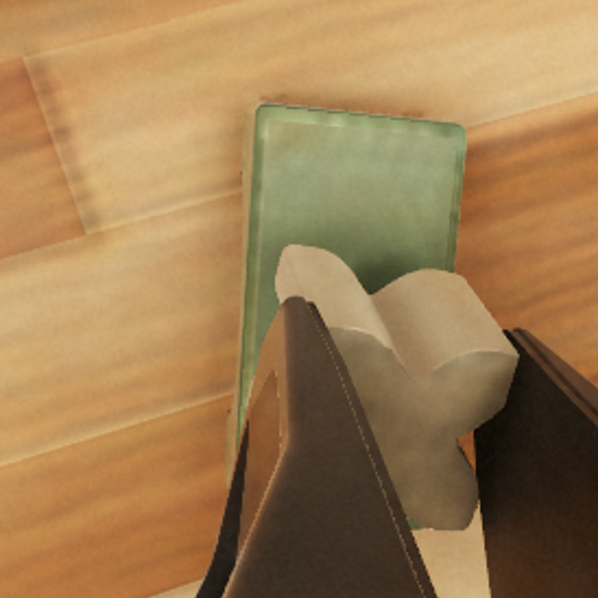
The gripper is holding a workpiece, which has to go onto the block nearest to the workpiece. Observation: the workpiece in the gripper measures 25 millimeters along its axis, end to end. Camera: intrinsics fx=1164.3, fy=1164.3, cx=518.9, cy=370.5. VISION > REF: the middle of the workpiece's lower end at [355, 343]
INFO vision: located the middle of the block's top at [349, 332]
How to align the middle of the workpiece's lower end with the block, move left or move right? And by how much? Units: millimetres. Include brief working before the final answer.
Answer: Leading end at [355, 343], block at [349, 332]
Gap along the axis ≈ 15.9 mm
Pushed straight on, it lands at [339, 319]
Its miss has a component of 9.5 px left
Scale that way ≈ 7.01 px/mm
Offset = 9.5 / 7.01 = 1.4 mm
Answer: Right, 1.4 mm
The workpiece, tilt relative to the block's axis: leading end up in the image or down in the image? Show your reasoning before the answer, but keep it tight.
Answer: Leading end at [355, 343]
20 mm back along its center line: [388, 415]
If it were straight, that would be at [381, 380]
The difference has a component of 36.3 px down in the image
At about 8.41 px/mm, that's 36.3 / 8.41 = 4.3 mm
Its tail end leans asin(4.3 / 20) = 12° that way, so its leading end points up in the image
Answer: Up
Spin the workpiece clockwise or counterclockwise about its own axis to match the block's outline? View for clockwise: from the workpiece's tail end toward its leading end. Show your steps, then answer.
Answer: Across its leading end, its midline runs from [262, 329] to [443, 356]
Matched to the block, that would run from [260, 340] to [445, 345]
So it's rolled about 7° clockwise
Answer: Counterclockwise
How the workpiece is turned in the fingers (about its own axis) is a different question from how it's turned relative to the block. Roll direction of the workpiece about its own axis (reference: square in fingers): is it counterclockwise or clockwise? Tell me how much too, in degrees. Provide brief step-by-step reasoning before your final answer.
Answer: Across its leading end, its midline runs from [262, 329] to [443, 356]
Square in the fingers, that would run from [262, 331] to [443, 354]
So it's rolled about 1° clockwise
Answer: Clockwise, 1 degree
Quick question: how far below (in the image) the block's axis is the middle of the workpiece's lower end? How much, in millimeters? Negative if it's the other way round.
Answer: -1.9
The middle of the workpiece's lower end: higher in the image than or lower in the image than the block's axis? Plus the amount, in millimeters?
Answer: Higher, 1.9 mm
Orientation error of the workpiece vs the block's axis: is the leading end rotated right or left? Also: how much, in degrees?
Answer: Left, 2 degrees
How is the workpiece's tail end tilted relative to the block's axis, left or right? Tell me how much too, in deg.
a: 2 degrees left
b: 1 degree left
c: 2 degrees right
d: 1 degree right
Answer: c
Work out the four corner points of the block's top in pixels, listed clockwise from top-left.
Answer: [256, 103], [470, 125], [431, 533], [231, 532]
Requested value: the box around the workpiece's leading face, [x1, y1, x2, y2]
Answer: [242, 240, 467, 434]
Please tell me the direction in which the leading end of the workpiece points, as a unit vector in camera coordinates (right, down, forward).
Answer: [-0.31, -0.43, 0.85]
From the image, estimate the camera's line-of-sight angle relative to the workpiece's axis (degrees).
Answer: 27 degrees
